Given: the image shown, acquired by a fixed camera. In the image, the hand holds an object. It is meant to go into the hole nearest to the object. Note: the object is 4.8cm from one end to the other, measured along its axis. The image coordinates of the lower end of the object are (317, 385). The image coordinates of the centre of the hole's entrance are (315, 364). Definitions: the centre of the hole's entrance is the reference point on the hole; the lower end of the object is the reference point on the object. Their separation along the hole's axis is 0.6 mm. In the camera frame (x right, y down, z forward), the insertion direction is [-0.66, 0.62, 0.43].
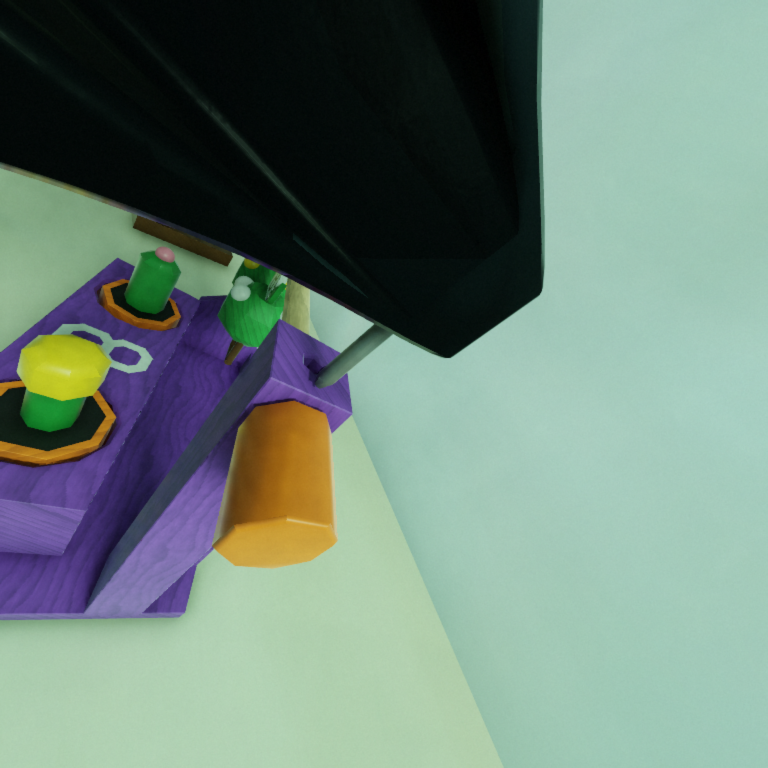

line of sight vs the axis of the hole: 58.6°
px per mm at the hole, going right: 4.0
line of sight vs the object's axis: 60.5°
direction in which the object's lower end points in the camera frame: [-0.75, 0.57, 0.34]
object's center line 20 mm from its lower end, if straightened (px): (371, 325)
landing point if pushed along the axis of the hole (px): (315, 387)

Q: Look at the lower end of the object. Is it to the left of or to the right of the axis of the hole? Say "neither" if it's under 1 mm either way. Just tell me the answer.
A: right

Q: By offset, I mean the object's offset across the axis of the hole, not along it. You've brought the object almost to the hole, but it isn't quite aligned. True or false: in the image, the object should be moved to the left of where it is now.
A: True

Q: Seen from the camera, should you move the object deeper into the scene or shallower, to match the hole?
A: Deeper

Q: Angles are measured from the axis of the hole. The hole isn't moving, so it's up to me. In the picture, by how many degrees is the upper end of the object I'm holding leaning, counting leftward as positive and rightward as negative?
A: -6.5°

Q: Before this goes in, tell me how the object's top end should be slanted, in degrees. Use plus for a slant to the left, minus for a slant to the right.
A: +6.5°
